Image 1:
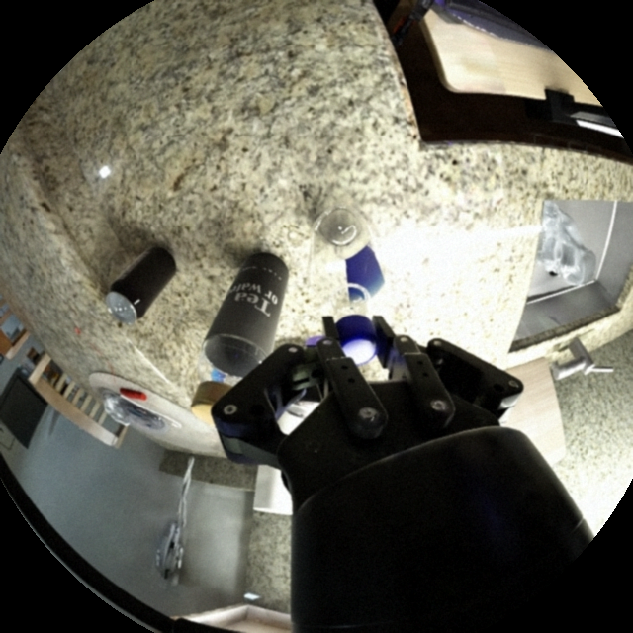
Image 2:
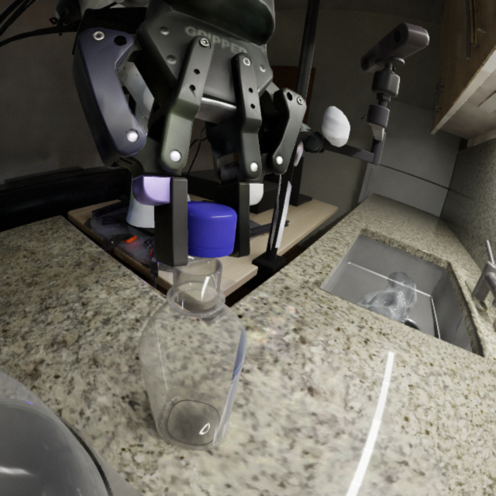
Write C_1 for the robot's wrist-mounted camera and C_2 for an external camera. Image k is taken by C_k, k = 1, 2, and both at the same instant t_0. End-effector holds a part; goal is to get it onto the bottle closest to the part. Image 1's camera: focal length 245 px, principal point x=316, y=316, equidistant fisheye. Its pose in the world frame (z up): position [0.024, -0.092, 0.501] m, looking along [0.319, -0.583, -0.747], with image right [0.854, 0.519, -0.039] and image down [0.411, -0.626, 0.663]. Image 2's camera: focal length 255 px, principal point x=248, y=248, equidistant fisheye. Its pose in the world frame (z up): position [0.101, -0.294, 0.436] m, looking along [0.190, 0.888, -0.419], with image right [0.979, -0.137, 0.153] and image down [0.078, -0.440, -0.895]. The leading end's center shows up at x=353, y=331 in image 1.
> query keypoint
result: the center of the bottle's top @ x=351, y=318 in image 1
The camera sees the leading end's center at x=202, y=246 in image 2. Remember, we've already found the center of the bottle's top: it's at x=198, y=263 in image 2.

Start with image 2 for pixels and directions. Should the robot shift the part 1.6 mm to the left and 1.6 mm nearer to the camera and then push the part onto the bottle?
No. That move goes the wrong way. Tilt the part's tail end 7° nearer to the camera, pivoting on its leading end. Shift the part 1.6 mm to the left and 1.6 mm further from the camera. Then guide it straight on.
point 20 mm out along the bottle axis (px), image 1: x=353, y=339
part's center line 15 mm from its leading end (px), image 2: x=206, y=216
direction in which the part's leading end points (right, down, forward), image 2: [-0.16, 0.94, 0.31]
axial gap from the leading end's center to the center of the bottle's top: 10.7 mm
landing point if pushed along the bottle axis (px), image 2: x=201, y=265
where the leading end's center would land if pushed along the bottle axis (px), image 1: x=351, y=321
